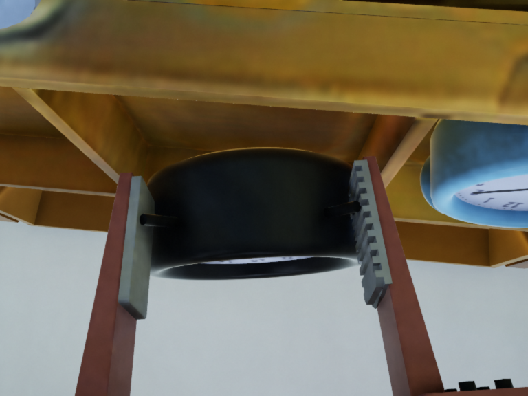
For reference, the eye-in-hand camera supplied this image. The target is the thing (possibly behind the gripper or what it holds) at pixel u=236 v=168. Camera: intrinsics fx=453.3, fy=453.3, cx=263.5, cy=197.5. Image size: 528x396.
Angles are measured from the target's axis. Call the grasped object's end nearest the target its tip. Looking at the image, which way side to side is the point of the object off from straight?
Left

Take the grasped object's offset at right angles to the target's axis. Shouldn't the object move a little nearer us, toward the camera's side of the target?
No

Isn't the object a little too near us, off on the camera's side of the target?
Yes

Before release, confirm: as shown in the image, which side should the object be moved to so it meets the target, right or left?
Left

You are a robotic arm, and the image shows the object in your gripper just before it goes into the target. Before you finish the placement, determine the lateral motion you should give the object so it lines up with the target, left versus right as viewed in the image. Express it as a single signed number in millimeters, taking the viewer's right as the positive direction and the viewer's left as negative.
-7.4 mm
